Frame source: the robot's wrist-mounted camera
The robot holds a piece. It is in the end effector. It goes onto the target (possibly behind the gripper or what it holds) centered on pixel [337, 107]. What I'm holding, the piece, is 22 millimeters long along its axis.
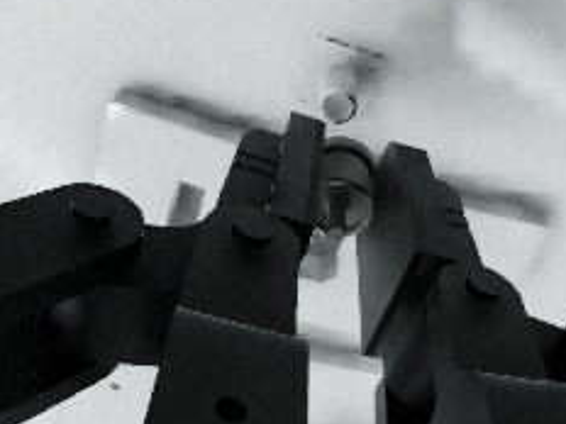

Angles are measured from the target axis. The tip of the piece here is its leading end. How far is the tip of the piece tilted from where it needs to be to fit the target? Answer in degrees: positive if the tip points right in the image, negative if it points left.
+2°
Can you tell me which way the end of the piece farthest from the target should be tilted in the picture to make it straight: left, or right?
Right
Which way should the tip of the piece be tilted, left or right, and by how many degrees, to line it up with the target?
Left, 2 degrees
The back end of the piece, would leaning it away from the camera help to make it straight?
No
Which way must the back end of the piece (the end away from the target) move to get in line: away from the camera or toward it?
Toward it
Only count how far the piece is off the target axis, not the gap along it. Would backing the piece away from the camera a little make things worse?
Yes
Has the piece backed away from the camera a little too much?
Yes
